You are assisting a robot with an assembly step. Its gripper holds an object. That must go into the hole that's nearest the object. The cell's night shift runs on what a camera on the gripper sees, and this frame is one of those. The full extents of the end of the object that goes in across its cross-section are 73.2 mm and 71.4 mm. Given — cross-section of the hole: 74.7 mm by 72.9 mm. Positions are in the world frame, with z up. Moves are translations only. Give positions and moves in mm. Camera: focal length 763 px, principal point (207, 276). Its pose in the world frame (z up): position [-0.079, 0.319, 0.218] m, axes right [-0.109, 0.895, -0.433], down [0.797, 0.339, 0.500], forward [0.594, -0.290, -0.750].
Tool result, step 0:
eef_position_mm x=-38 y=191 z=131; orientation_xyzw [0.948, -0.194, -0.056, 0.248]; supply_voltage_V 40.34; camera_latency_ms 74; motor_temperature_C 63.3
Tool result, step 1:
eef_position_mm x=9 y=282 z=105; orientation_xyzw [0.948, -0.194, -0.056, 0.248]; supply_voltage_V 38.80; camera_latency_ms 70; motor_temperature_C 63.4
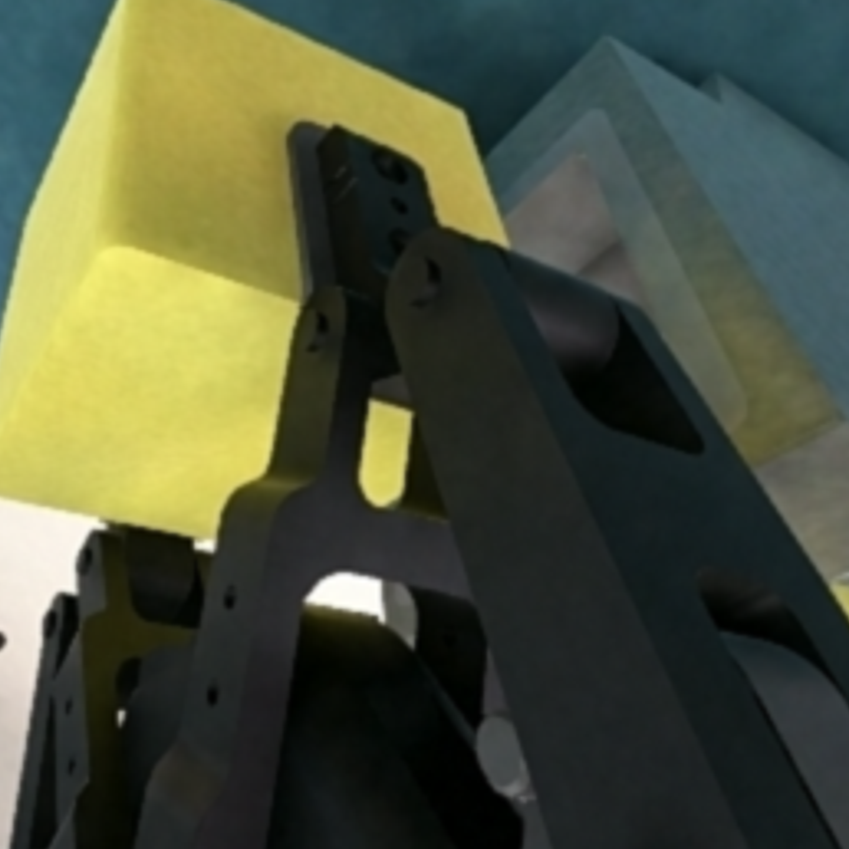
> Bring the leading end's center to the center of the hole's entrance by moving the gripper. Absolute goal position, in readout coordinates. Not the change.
x=20 y=306 z=82

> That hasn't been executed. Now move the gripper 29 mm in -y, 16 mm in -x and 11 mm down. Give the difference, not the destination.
x=-16 y=-29 z=-11

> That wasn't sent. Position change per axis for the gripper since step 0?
x=47 y=91 z=-26
